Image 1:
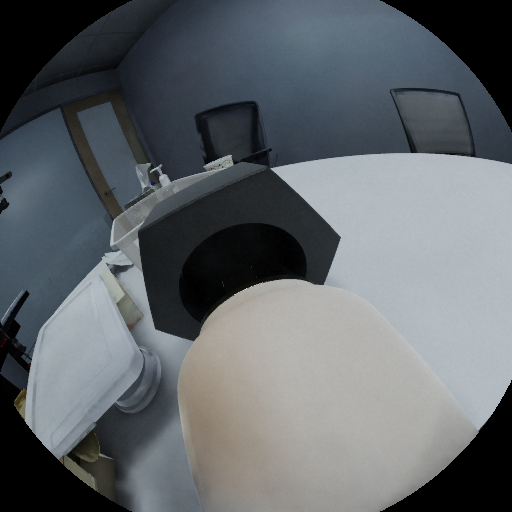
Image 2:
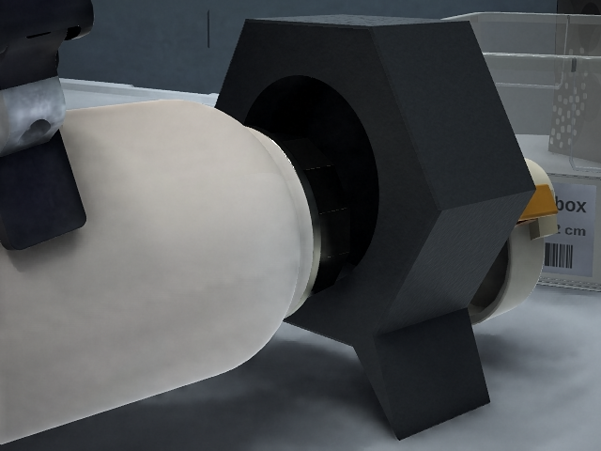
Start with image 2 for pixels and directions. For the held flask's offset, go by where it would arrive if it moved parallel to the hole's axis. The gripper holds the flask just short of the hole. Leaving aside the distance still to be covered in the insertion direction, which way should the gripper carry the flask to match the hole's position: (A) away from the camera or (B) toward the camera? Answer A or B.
B
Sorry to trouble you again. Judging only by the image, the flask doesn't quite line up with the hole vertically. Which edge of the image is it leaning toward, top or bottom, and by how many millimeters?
Bottom, 11.1 mm
